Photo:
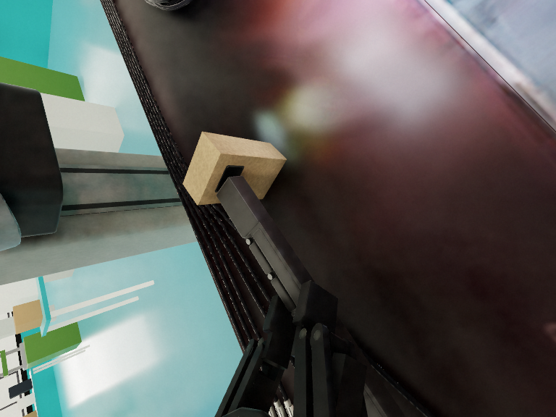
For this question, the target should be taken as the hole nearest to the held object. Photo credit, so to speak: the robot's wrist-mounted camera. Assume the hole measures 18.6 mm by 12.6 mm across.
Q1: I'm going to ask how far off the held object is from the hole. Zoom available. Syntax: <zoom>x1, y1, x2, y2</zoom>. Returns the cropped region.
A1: <zoom>150, 110, 320, 280</zoom>
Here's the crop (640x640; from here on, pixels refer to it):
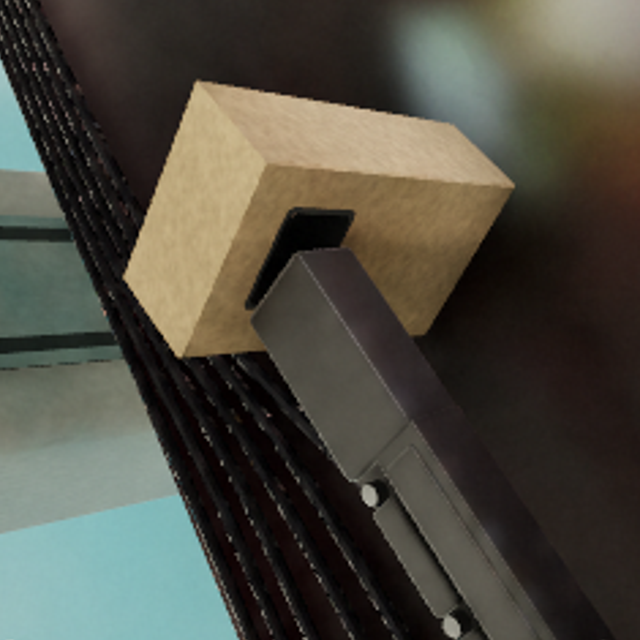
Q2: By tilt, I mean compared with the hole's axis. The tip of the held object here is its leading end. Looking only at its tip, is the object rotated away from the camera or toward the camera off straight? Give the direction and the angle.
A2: Toward the camera, 11°
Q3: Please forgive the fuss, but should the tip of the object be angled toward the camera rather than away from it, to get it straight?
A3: No
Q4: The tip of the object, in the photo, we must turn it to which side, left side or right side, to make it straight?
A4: left
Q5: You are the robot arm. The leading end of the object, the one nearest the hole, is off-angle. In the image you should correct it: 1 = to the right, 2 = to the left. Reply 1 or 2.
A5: 2
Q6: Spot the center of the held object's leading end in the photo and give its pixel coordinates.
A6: (297, 281)
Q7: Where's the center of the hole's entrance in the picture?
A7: (300, 260)
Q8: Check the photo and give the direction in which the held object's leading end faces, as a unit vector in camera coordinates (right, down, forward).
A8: [-0.55, -0.80, 0.25]
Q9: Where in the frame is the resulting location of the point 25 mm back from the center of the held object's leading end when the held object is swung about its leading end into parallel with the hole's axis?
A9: (382, 387)
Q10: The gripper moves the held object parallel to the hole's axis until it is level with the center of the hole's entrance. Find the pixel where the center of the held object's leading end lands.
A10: (287, 268)
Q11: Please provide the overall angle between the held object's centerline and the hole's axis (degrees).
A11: 12
